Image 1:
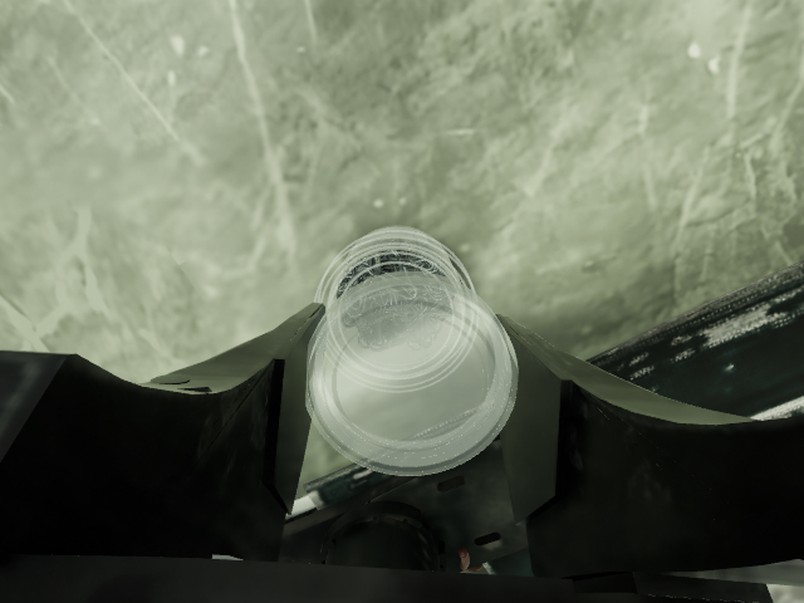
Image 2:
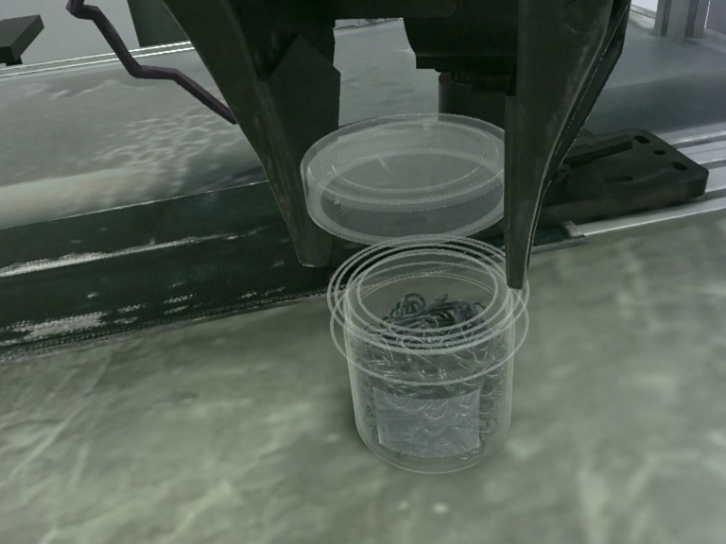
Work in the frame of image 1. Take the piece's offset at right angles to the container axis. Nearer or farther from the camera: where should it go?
nearer
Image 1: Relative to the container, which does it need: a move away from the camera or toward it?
toward
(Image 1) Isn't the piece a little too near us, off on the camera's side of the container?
No
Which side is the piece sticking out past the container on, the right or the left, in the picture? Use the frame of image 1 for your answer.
right
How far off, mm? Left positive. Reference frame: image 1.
-4.3 mm
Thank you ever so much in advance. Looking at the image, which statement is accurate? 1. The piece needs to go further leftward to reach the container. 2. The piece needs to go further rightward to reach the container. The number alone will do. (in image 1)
1
